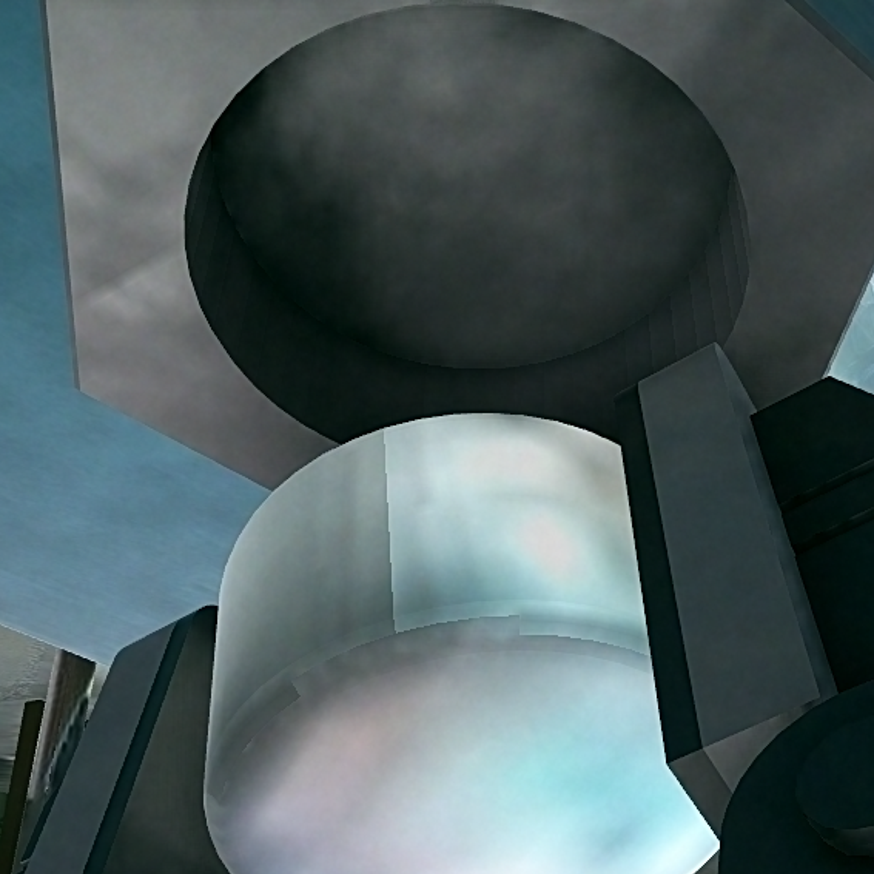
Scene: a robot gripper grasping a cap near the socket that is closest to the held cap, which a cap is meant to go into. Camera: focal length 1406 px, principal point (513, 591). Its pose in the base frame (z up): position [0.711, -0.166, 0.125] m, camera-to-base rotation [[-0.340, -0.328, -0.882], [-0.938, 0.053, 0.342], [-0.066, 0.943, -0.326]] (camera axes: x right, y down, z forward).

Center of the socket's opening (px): (468, 274)
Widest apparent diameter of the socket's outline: 568 px
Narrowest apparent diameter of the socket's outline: 467 px
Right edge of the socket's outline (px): (749, 286)
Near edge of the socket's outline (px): (478, 2)
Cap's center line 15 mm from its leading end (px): (487, 770)
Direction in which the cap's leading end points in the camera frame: [-0.12, -0.71, 0.70]
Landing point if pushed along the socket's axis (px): (468, 455)
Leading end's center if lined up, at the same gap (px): (463, 412)
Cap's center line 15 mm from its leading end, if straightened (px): (457, 784)

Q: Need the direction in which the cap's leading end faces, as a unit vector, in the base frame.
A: [-0.34, 0.31, -0.89]

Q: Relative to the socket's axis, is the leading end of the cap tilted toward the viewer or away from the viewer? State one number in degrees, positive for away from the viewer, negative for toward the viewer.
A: 5.0

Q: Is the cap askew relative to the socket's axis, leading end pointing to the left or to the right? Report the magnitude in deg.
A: Left, 6.8°

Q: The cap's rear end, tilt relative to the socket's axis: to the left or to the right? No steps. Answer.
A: Right

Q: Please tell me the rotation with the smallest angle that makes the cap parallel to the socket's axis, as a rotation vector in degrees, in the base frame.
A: [-8, -2, 2]

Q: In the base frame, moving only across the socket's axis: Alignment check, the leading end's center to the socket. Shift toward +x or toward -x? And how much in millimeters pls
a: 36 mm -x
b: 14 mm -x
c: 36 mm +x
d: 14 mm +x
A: d

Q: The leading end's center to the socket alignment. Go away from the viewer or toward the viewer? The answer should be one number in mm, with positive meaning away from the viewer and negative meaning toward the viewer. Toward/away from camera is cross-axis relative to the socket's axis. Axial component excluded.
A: -16

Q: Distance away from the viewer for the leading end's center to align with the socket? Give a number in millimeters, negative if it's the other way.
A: -16

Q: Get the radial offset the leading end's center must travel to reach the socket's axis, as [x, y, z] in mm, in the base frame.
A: [14.2, -5.2, -5.7]
